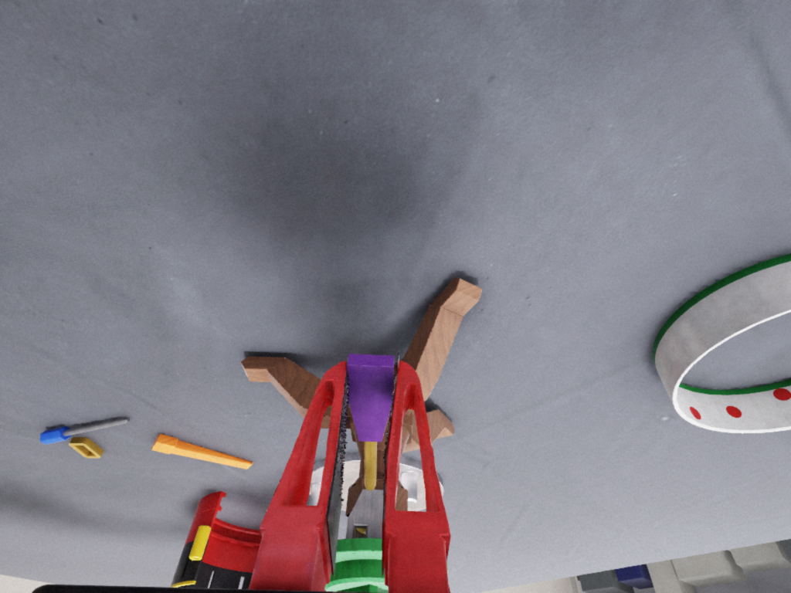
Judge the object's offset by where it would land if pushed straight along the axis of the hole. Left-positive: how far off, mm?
-7.2 mm

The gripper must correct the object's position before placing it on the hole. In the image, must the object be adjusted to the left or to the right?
To the left

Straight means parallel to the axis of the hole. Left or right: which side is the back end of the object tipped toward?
Right

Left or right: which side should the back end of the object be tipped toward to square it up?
Left

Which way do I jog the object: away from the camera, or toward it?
toward

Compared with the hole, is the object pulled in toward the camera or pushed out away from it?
Pushed out

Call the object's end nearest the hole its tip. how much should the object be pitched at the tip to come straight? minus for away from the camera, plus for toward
-11°
